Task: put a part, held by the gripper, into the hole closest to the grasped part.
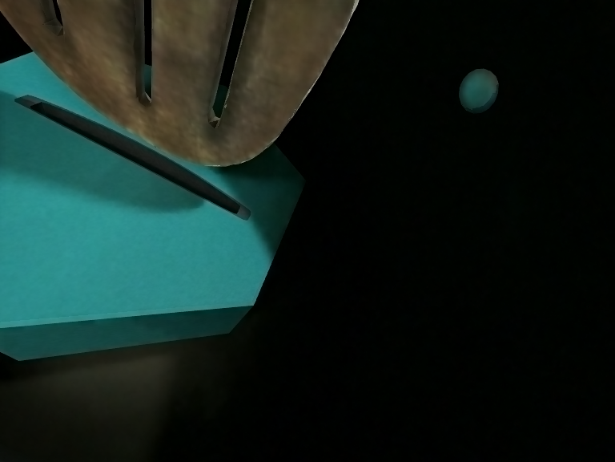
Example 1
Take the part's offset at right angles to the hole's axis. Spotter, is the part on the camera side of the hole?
No
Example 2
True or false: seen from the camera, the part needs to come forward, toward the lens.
True
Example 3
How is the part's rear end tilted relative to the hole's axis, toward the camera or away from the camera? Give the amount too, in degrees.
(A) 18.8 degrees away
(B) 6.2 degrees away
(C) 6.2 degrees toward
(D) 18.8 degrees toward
C
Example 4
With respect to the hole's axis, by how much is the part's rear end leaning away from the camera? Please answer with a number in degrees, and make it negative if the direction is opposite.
-6.2
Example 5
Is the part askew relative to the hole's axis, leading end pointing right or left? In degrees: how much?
Right, 0.4 degrees
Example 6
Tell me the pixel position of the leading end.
(145, 137)
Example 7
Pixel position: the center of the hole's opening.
(146, 157)
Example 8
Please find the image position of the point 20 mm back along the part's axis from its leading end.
(143, 65)
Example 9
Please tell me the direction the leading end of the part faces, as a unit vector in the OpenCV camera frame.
[-0.44, 0.41, 0.80]
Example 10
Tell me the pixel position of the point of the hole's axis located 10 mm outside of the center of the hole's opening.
(146, 126)
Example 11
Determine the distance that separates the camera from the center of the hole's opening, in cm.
8.5 cm
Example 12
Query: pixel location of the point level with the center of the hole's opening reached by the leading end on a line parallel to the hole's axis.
(145, 152)
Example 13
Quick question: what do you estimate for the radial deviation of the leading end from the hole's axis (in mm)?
2 mm
